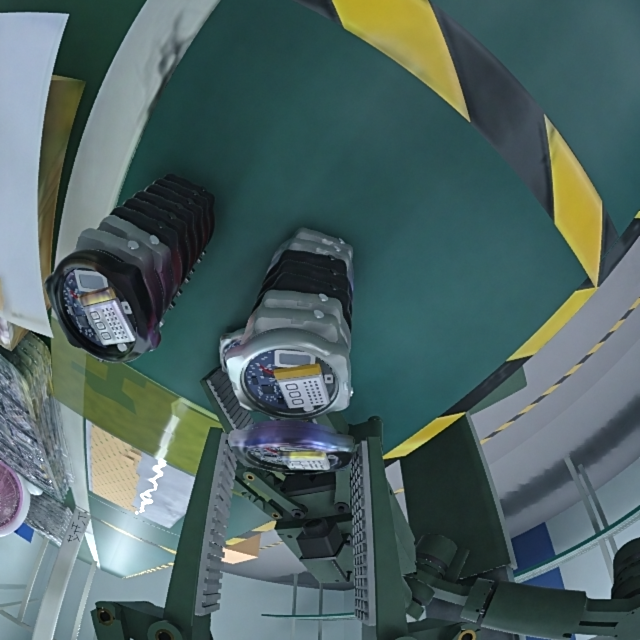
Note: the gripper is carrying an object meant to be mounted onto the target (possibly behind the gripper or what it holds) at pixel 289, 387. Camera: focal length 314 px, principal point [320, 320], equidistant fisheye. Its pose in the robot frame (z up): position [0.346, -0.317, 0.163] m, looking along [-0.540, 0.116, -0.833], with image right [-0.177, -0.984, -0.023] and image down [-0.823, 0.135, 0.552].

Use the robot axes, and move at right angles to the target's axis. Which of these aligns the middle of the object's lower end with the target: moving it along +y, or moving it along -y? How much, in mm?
2.1 mm -y

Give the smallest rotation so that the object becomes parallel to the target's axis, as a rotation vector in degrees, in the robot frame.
[2, 15, 0]

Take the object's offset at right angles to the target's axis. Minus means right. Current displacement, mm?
-4.0 mm

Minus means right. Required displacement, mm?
4.0 mm

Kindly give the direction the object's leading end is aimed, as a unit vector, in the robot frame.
[0.25, -0.04, -0.97]

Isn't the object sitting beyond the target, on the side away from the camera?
Yes

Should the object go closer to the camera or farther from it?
Closer

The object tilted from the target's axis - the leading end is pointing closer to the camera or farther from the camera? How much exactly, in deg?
15 degrees closer

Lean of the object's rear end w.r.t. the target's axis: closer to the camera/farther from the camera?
Farther

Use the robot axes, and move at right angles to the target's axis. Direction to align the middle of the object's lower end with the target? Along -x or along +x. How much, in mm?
19.6 mm +x

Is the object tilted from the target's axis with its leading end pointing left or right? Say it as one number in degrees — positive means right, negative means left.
-2

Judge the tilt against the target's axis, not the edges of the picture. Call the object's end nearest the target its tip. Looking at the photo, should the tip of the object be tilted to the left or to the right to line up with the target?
To the right.

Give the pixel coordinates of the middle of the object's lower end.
[293, 439]

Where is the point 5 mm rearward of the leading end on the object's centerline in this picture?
[292, 451]

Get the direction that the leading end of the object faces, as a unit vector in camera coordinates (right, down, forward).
[0.02, -0.75, 0.67]

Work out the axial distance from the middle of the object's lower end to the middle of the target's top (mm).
10.2

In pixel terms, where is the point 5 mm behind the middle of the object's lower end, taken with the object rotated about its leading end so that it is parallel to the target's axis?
[292, 450]

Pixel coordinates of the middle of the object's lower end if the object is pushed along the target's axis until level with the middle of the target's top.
[295, 420]

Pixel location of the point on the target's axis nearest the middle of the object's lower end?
[286, 408]
